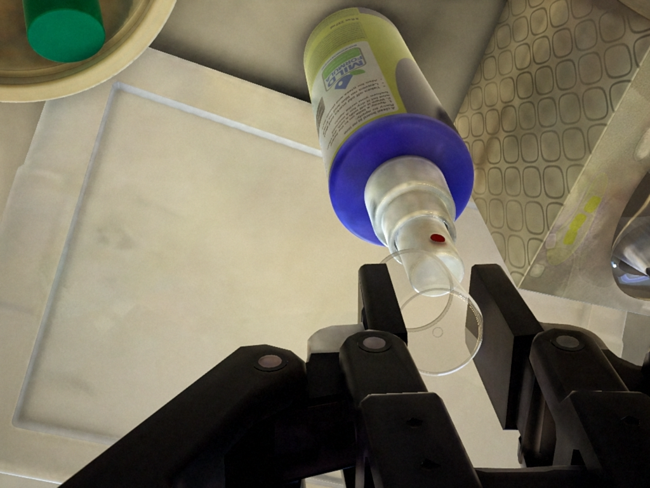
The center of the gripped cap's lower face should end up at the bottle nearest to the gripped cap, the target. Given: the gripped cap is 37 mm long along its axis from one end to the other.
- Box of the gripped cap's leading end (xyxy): [368, 248, 453, 331]
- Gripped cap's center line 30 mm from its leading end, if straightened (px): (435, 366)
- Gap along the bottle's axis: 9 mm
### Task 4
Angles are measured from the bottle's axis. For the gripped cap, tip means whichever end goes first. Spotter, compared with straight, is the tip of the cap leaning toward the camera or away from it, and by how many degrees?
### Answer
Away from the camera, 22.0°
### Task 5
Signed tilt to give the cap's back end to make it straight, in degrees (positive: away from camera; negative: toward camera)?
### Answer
+22.0°
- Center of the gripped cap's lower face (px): (411, 290)
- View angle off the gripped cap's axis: 17.1 degrees
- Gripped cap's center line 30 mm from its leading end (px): (431, 323)
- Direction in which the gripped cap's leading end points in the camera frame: [-0.04, -0.19, 0.98]
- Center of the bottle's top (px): (437, 275)
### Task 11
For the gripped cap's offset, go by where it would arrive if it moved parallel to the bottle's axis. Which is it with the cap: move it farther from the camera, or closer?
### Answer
Move it farther from the camera, 5 mm.
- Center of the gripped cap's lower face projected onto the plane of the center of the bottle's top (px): (404, 270)
